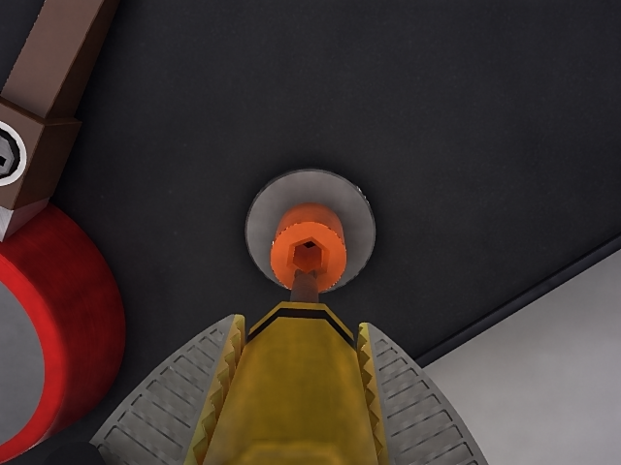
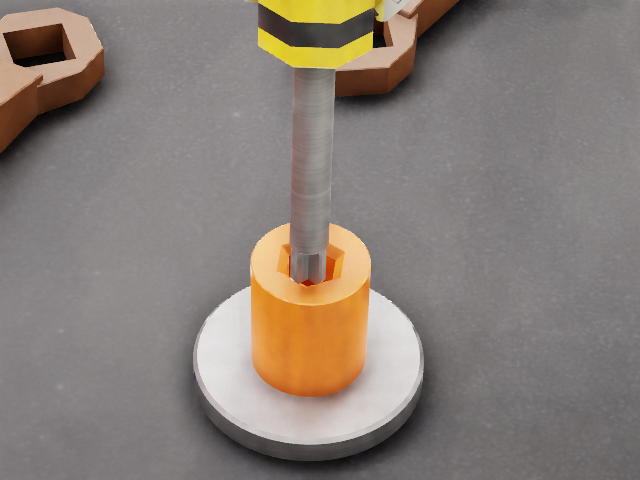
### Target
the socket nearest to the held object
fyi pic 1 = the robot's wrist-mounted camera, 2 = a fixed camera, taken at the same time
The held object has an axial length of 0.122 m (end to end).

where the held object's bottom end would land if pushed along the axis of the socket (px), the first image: (306, 276)
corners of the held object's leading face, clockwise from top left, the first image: (296, 268), (316, 269), (315, 289), (295, 287)

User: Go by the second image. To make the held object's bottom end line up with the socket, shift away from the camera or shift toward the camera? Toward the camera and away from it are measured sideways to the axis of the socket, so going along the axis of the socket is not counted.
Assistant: away

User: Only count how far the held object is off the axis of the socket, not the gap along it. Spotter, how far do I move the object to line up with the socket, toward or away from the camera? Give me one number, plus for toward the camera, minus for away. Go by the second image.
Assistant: -7.0 mm
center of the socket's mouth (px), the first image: (308, 258)
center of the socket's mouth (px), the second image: (310, 261)
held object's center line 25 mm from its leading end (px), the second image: (310, 188)
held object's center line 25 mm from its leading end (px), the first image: (304, 299)
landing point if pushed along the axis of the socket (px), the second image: (307, 282)
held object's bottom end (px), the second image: (308, 276)
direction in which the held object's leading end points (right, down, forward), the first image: [0.01, -0.17, 0.99]
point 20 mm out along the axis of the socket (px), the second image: (312, 198)
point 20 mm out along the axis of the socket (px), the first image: (306, 279)
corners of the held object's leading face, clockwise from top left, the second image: (292, 265), (324, 266), (324, 287), (291, 286)
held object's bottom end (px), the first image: (305, 278)

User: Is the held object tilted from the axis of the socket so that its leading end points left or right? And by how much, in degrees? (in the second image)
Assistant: 0 degrees

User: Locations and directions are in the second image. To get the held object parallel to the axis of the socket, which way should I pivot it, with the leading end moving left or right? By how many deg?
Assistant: 0 degrees
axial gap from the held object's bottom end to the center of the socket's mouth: 2.0 mm

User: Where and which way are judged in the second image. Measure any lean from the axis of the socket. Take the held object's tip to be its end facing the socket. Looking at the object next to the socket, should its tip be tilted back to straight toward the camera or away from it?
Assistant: Its tip should be tilted back away from the camera.

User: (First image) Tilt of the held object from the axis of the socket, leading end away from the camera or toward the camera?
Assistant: away

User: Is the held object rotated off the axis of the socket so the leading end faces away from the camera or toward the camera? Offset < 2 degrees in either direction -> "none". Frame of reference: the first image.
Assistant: away

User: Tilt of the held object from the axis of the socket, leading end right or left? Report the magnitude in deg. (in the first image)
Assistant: 0 degrees
